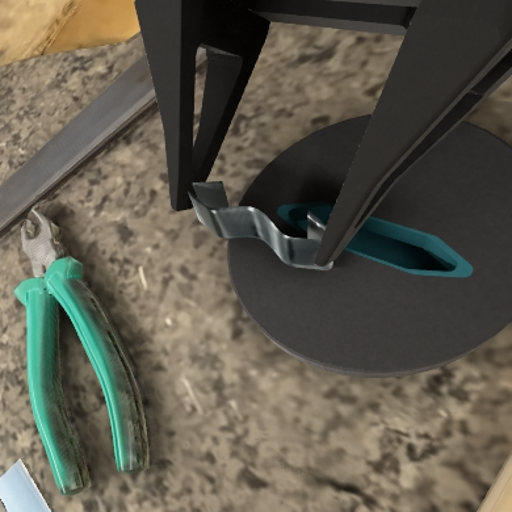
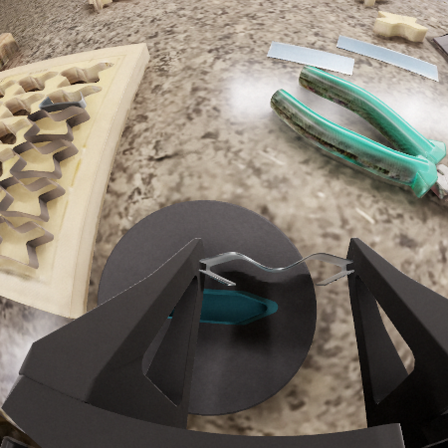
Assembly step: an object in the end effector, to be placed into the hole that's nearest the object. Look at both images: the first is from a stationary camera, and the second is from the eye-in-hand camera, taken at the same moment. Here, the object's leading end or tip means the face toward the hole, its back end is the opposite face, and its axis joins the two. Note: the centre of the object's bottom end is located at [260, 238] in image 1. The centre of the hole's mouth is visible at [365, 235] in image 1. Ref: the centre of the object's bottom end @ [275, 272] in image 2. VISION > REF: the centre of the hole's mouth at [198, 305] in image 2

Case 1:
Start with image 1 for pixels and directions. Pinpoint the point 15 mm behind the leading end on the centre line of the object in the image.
[256, 219]
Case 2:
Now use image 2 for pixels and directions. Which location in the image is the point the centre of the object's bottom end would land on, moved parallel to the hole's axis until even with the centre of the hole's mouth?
[275, 273]
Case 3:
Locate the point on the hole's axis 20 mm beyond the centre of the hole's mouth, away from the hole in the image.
[187, 301]
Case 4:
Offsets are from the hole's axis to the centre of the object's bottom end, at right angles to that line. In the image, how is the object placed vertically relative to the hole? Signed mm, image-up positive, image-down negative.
+16.1 mm
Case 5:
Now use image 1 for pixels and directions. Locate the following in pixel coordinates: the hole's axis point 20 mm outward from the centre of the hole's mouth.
[365, 214]
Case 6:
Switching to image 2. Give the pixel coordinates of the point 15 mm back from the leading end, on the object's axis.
[276, 270]
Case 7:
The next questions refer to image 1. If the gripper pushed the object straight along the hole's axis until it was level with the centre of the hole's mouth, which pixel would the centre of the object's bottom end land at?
[262, 241]
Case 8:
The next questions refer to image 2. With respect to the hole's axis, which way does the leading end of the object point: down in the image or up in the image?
up
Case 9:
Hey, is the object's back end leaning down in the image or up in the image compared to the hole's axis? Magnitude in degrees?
8° down
